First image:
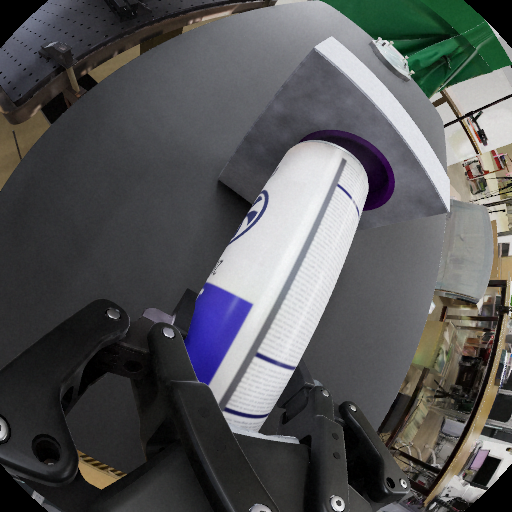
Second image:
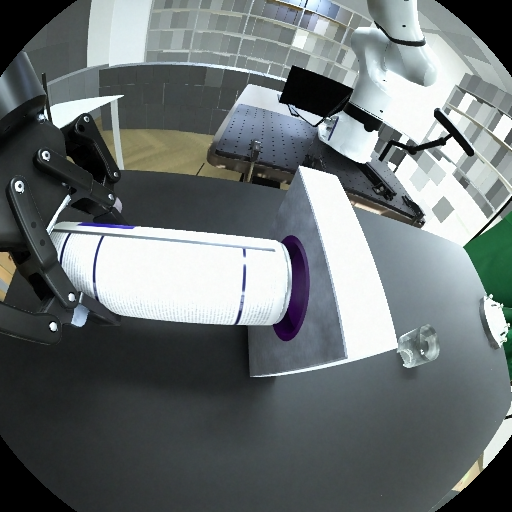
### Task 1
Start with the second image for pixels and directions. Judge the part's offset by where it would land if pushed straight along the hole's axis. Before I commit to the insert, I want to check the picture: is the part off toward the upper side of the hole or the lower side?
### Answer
It's off toward the upper side in the picture.
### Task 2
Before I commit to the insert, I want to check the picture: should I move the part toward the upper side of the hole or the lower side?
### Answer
Move it toward the lower side in the picture.
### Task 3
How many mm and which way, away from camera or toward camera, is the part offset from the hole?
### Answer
9.8 mm away from the camera.
